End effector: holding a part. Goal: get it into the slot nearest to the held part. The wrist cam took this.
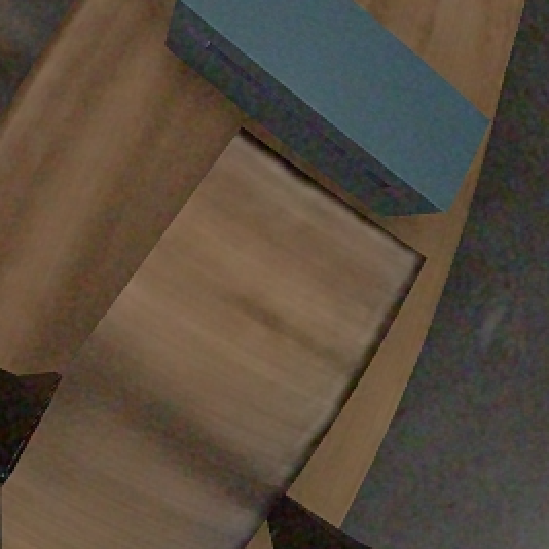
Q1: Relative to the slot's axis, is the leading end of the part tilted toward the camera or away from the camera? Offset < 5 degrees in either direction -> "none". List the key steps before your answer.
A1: If it were straight, the part would be seen about 74° from end-on
It's seen about 73° from end-on
Its rear end leans 74 - 73 = 1° toward the camera, so its leading end points away from the camera
=> none
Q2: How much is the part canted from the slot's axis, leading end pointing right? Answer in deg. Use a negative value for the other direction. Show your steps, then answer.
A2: Leading end at x=337, y=197
50 mm back along its center line: x=232, y=360
If it were straight, that would be at x=228, y=358
The difference has a component of 4.0 px right
At about 4.15 px/mm, that's 4.0 / 4.15 = 1.0 mm
Its rear end leans asin(1.0 / 50) = 1° that way, so its leading end points left
=> -1
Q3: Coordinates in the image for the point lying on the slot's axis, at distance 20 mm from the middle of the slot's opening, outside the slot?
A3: x=258, y=177
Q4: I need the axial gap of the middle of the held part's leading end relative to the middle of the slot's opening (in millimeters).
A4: 12.7 mm
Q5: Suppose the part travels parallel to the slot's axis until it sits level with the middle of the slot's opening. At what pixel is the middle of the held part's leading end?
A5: x=361, y=159
